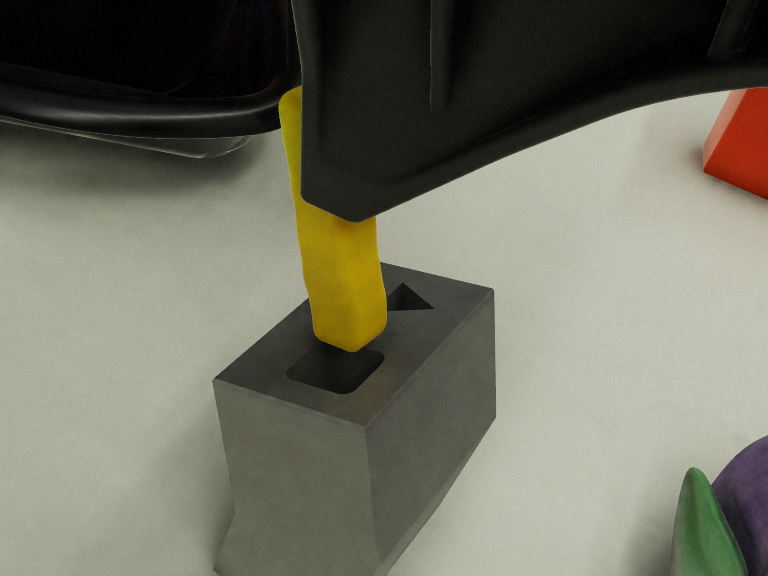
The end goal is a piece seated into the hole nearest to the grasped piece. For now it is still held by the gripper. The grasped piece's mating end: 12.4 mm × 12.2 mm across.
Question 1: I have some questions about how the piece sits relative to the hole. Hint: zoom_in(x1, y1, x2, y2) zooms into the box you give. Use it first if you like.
zoom_in(230, 200, 530, 500)
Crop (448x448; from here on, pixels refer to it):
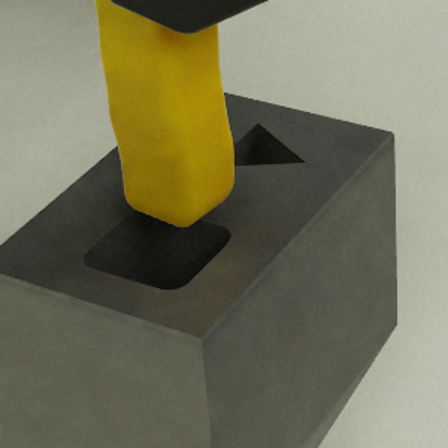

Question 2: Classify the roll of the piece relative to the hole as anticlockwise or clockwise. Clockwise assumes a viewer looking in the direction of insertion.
Clockwise

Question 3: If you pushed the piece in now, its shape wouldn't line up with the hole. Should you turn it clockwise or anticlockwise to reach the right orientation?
Turn it anticlockwise.

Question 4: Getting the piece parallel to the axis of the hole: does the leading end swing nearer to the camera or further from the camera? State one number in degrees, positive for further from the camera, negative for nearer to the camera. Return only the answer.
0

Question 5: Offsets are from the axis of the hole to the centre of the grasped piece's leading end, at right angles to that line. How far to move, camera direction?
6 mm toward the camera.

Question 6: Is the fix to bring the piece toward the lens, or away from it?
Toward the lens, 6 mm.

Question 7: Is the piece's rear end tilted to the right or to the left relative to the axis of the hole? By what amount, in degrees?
Left, 1 deg
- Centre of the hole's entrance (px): (158, 247)
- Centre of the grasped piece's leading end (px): (180, 205)
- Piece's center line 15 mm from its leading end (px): (169, 110)
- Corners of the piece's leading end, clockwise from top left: (124, 213), (174, 176), (236, 198), (187, 237)
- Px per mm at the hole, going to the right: 7.6
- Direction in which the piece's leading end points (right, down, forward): [0.08, 0.85, 0.52]
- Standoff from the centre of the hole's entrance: 2 mm
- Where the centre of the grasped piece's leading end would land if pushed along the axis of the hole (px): (182, 217)
